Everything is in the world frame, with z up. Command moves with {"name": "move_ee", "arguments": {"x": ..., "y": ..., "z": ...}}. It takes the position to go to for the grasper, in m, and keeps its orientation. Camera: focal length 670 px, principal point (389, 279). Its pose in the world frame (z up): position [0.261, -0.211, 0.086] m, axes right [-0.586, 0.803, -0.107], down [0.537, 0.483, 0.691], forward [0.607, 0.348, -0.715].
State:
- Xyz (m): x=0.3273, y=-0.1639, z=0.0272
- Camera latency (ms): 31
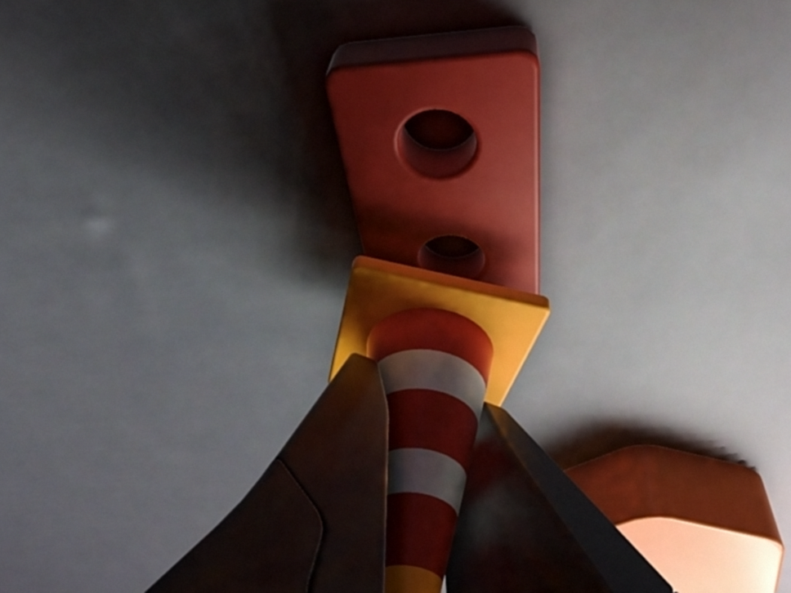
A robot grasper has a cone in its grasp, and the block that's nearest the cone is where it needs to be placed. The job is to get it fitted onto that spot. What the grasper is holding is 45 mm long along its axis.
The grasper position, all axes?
x=0.3273, y=-0.1639, z=0.0272
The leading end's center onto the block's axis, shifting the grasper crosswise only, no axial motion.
{"name": "move_ee", "arguments": {"x": 0.3097, "y": -0.1758, "z": 0.0272}}
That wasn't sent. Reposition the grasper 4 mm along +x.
{"name": "move_ee", "arguments": {"x": 0.3313, "y": -0.1639, "z": 0.0272}}
